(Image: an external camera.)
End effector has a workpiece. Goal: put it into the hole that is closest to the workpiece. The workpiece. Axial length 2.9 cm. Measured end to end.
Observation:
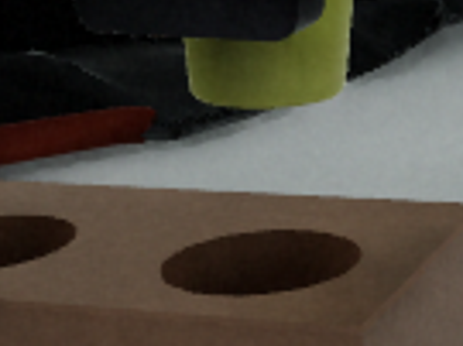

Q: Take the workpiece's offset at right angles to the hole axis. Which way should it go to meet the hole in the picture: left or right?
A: Left
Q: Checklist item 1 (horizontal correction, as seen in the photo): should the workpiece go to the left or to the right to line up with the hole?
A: Left
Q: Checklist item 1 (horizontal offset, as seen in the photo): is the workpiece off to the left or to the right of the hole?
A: Right
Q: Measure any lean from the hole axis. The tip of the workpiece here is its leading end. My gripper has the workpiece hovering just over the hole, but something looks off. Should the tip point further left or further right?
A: Further right.
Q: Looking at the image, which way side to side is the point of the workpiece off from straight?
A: Left
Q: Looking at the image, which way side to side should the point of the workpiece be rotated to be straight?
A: Right
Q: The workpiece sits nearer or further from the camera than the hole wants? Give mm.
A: Further, 5 mm.
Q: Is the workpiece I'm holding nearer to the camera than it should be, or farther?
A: It's farther than it should be.
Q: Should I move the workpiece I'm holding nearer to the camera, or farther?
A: I should move it nearer.
